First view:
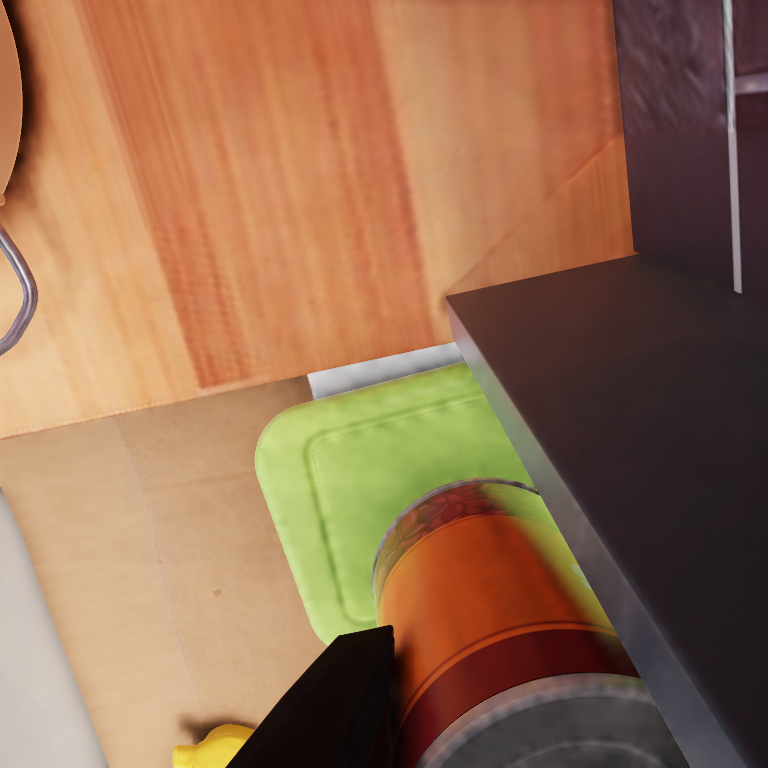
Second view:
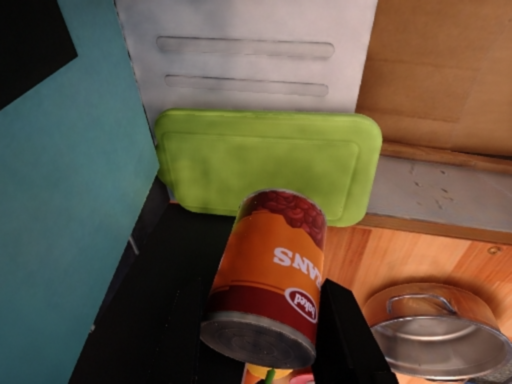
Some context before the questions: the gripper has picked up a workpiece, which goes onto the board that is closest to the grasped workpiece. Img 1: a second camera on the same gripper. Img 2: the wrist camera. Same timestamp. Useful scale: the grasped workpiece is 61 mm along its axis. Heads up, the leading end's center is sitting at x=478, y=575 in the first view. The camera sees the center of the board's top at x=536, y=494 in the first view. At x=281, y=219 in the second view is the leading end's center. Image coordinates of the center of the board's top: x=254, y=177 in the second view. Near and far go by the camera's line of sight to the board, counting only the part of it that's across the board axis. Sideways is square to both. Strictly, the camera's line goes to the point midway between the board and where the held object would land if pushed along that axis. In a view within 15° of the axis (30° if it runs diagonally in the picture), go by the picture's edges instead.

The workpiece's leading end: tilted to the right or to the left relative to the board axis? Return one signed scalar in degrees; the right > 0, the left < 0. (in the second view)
0.8
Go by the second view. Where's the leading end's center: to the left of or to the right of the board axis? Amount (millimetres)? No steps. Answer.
19.7 mm right
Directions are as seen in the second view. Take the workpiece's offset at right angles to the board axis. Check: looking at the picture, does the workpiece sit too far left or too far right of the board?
Too far right
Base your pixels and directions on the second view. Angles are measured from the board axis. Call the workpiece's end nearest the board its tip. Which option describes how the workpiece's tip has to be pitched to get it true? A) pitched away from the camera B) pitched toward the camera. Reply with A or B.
A
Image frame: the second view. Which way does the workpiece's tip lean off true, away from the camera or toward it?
Toward
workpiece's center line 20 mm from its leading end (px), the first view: x=500, y=634
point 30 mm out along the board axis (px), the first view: x=574, y=564
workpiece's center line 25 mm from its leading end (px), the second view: x=272, y=262
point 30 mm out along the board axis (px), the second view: x=242, y=214
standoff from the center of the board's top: 28.9 mm
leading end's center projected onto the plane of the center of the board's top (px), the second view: x=288, y=182
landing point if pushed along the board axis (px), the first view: x=457, y=506
